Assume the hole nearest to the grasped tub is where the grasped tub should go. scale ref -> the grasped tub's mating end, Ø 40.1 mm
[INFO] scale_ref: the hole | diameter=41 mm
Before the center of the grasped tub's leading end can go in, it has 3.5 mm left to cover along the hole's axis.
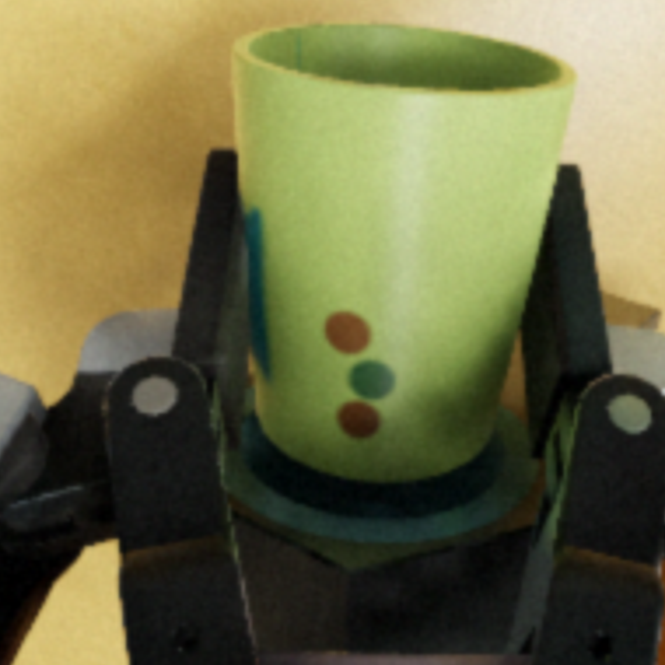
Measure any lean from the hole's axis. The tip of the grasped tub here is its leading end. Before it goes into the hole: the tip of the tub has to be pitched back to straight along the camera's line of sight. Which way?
Toward the lens
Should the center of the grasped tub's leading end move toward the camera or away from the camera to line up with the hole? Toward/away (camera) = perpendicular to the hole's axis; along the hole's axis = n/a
Toward
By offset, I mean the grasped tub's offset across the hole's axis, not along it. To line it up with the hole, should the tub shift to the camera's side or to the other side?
the camera's side
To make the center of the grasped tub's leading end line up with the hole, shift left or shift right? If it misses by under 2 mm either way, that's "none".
none
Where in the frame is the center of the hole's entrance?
(372, 441)
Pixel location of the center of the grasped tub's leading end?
(375, 415)
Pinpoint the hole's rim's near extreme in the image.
(366, 519)
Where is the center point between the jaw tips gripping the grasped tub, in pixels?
(390, 195)
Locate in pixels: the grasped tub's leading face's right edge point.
(492, 424)
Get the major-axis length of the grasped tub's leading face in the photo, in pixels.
236 px
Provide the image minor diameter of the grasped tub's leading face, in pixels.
128 px
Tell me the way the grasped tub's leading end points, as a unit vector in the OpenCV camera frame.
[-0.07, 0.87, 0.48]
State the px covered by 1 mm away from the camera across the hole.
3.4
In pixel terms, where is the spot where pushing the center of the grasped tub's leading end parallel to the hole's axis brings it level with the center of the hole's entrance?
(373, 434)
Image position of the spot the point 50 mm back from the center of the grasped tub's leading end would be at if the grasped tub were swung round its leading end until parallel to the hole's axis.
(400, 88)
